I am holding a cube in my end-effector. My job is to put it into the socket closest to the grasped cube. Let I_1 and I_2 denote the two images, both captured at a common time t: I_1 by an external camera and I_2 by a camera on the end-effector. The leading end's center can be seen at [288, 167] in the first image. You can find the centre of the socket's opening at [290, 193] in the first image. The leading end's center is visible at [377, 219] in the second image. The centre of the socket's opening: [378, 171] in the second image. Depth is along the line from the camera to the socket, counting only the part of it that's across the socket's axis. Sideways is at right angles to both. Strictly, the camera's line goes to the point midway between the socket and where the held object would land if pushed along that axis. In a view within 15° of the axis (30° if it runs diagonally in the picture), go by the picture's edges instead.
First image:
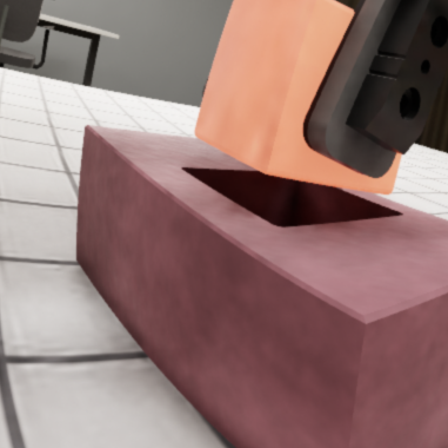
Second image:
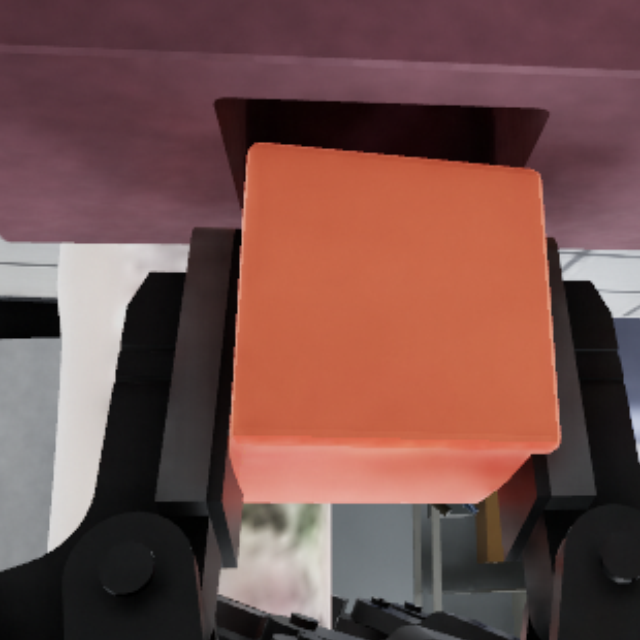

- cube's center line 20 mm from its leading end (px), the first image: [311, 82]
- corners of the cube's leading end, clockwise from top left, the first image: [191, 135], [305, 162], [394, 196], [263, 174]
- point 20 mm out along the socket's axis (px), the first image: [306, 108]
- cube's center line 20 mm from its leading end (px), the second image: [377, 360]
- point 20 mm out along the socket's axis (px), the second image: [380, 315]
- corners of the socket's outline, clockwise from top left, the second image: [211, 96], [552, 108], [497, 224], [243, 220]
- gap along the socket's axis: 0.62 cm
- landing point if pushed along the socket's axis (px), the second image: [377, 176]
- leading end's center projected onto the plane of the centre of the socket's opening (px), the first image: [284, 193]

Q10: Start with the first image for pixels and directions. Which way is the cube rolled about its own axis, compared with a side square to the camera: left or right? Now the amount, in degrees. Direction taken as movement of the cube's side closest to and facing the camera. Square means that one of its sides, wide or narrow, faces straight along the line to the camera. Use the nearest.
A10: 36° right

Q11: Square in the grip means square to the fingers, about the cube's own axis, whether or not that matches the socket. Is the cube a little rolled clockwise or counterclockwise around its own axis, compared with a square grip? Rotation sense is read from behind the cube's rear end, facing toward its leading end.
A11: clockwise

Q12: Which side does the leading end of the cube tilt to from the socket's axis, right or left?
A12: left

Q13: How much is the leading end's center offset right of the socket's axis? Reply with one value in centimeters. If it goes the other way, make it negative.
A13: -0.15

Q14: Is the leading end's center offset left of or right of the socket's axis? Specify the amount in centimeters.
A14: 0.15 cm left

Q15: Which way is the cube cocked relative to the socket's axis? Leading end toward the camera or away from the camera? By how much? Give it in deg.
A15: 5° toward

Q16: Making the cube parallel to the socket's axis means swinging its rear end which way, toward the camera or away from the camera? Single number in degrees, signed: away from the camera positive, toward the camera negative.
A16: -5

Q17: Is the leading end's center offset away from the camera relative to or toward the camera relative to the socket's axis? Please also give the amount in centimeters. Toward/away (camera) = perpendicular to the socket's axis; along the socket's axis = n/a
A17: 0.12 cm toward

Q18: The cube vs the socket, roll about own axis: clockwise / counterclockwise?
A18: clockwise

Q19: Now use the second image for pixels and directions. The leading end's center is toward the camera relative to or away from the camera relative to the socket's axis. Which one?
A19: away
